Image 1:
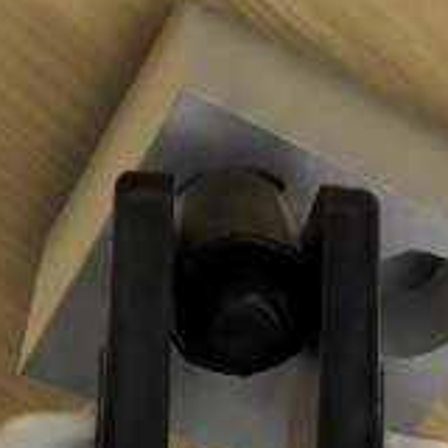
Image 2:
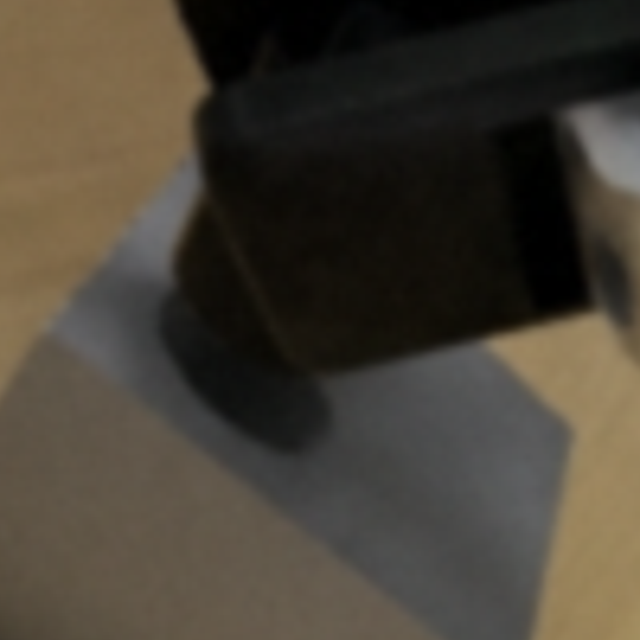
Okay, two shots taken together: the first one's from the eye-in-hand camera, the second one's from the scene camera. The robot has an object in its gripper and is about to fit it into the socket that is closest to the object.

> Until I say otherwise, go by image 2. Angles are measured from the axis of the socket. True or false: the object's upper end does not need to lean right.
false
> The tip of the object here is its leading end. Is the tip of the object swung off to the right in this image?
Yes.
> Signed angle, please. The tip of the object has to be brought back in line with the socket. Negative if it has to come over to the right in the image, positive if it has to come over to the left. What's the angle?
5°
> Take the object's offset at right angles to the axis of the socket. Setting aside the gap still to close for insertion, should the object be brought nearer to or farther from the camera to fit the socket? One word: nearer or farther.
farther
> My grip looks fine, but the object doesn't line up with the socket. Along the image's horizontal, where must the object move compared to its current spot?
To the right of it.
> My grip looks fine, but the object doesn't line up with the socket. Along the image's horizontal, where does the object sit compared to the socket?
To the left of it.
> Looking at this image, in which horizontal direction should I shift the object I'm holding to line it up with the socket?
To the right.
